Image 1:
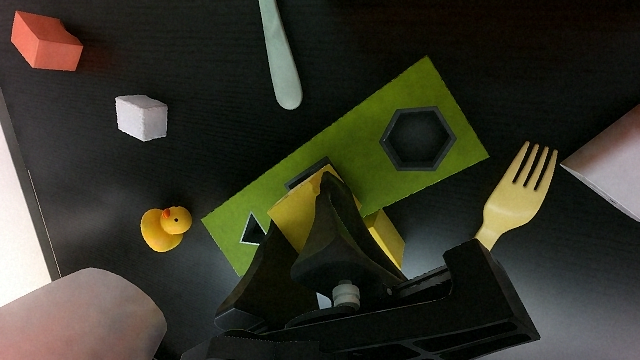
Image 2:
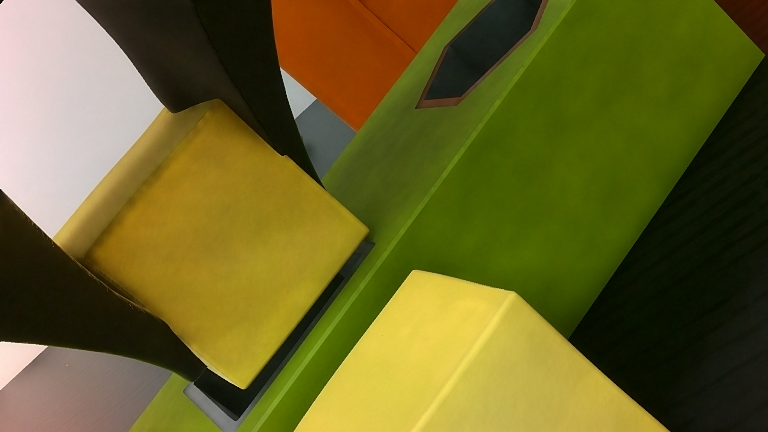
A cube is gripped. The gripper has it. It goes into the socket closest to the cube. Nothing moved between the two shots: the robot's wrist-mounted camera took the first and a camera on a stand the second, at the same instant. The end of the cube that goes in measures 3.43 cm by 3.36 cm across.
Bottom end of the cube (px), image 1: x=325, y=197
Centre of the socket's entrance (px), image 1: x=320, y=195
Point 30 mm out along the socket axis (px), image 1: x=300, y=213
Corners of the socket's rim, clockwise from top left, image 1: x=287, y=185, x=327, y=160, x=356, y=206, x=315, y=227
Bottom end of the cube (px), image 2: x=275, y=297
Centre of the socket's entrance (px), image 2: x=272, y=323
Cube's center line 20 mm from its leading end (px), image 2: x=193, y=226
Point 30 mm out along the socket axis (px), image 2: x=141, y=221
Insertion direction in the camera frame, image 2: [0.72, 0.61, 0.32]
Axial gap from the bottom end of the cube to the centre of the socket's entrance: 3.1 mm
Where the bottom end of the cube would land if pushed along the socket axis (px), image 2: x=288, y=307
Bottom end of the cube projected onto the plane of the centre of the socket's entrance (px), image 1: x=326, y=195
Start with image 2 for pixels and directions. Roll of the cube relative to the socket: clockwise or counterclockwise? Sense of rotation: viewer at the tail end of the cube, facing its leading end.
Counterclockwise
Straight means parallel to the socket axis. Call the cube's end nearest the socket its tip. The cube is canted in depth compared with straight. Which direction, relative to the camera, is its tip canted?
Away from the camera
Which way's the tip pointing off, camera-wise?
Away from the camera.
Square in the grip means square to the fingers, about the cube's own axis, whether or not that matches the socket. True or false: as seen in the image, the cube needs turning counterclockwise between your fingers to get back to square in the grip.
True
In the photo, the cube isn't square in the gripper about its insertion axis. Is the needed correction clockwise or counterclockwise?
Counterclockwise
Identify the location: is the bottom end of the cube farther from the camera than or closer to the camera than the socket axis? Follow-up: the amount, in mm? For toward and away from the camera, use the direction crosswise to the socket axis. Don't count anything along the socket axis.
1.9 mm closer
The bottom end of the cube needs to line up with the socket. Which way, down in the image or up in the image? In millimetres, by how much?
4.0 mm down
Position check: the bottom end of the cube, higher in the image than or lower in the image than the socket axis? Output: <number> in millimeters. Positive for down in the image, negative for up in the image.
-4.0
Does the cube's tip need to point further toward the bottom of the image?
No
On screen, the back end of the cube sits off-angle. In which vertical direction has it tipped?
Up
